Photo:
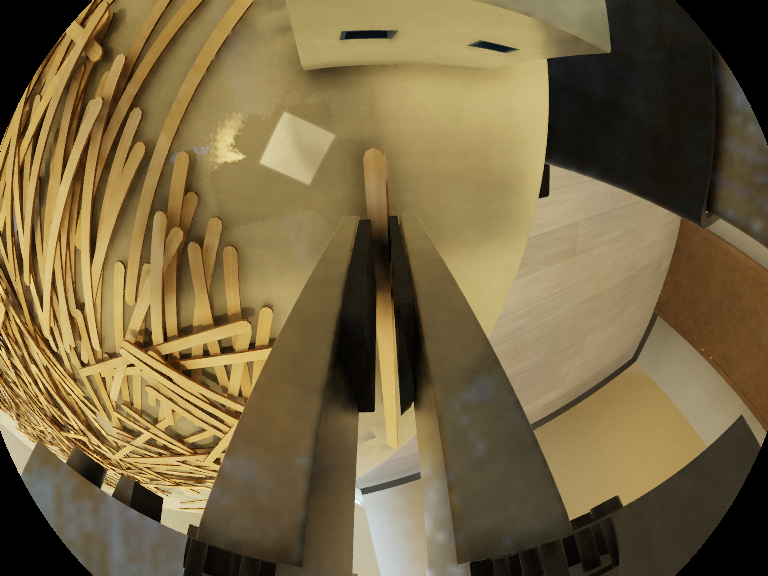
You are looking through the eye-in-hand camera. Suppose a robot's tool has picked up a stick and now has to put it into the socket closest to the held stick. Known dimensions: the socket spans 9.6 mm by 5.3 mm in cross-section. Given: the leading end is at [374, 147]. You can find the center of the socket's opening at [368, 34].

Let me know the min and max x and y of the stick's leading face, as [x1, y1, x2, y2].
[364, 147, 384, 148]
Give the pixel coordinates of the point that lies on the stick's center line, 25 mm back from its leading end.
[380, 244]
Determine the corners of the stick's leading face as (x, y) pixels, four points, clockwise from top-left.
[364, 148], [367, 147], [384, 147], [381, 147]
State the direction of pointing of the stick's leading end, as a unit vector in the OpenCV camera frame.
[-0.05, -0.85, -0.53]
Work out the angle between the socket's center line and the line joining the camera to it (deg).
71.2
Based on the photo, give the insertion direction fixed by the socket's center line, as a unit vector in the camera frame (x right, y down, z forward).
[-0.06, -0.84, -0.54]
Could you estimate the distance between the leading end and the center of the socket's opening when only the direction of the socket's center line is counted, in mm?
26.9
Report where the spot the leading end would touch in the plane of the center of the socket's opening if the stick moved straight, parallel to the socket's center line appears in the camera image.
[366, 39]
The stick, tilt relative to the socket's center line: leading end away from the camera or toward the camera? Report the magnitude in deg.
0.5° away
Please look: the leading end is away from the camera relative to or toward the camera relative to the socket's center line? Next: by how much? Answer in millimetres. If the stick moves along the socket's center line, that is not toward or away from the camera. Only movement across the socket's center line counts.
3.8 mm away
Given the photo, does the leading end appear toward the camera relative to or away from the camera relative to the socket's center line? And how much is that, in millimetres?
3.8 mm away
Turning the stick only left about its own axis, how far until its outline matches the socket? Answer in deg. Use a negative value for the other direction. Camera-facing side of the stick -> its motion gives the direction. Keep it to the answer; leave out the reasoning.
-38.4
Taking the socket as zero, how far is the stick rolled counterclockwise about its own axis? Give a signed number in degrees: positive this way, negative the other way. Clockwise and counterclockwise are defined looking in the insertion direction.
38.4
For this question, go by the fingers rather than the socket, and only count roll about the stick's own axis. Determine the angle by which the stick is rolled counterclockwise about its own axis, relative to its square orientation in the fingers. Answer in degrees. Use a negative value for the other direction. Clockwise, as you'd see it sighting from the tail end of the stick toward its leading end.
26.7
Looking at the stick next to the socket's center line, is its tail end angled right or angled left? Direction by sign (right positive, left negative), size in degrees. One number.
-0.5
